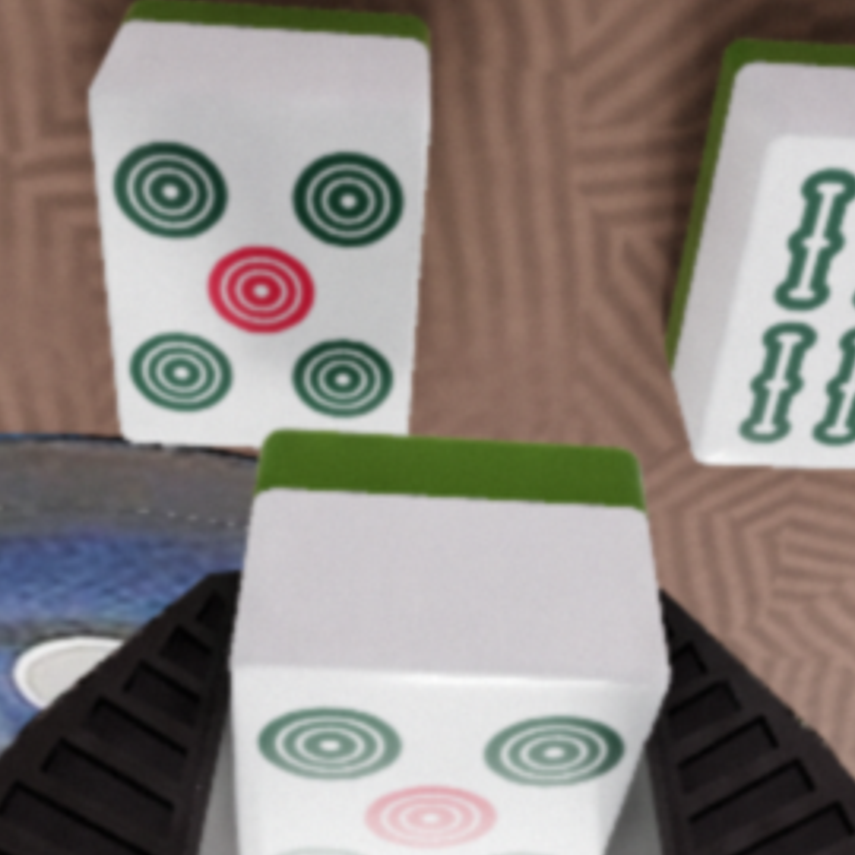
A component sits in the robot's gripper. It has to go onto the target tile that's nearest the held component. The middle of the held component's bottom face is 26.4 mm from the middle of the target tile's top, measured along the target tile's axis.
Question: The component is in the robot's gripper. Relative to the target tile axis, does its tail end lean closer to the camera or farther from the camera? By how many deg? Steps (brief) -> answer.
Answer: If it were straight, the component would be seen about 48° from end-on
It's seen about 55° from end-on
Its tail end leans 55 - 48 = 7° farther from the camera, so its leading end points closer to the camera
Answer: 7° farther

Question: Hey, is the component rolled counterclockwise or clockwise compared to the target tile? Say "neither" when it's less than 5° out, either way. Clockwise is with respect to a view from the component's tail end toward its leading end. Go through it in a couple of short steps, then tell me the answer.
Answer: Across its leading end, its midline runs from (263, 578) to (598, 593)
Matched to the target tile, that would run from (263, 580) to (598, 591)
So it's rolled about 1° clockwise
Answer: neither

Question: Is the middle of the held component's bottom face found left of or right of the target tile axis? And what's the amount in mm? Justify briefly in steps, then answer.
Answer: Leading end at (433, 586), target tile at (261, 291)
Gap along the axis ≈ 26.4 mm
Pushed straight on, it lands at (431, 422)
Its miss has a component of 178.1 px right
Scale that way ≈ 8.43 px/mm
Offset = 178.1 / 8.43 = 21.1 mm
Answer: 21.1 mm right

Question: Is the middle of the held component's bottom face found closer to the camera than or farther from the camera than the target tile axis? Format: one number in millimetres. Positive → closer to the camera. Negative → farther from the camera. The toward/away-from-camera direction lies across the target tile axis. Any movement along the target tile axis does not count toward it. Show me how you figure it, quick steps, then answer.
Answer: Leading end at (433, 586), target tile at (261, 291)
Gap along the axis ≈ 26.4 mm
Pushed straight on, it lands at (431, 422)
Its miss has a component of 119.6 px farther from the camera
Scale that way ≈ 6.61 px/mm
Offset = 119.6 / 6.61 = 18.1 mm
Answer: -18.1

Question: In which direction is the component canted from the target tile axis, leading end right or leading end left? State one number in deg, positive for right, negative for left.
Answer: 0

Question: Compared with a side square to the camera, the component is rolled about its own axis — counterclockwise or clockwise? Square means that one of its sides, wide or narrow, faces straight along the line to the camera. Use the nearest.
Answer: Clockwise

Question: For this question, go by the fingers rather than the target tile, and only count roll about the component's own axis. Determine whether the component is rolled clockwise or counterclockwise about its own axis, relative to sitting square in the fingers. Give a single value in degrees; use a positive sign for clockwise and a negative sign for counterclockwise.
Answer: 2

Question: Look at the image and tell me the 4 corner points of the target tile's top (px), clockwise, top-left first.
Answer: (82, 84), (432, 105), (406, 458), (118, 448)

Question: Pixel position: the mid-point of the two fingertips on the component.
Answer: (432, 668)

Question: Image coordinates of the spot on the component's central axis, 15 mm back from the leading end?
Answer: (431, 716)

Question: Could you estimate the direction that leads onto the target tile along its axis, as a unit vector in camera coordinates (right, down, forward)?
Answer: [-0.05, -0.56, 0.83]

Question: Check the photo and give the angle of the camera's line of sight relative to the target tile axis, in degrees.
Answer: 36

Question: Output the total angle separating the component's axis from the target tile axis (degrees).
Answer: 7

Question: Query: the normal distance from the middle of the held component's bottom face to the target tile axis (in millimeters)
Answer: 27.8
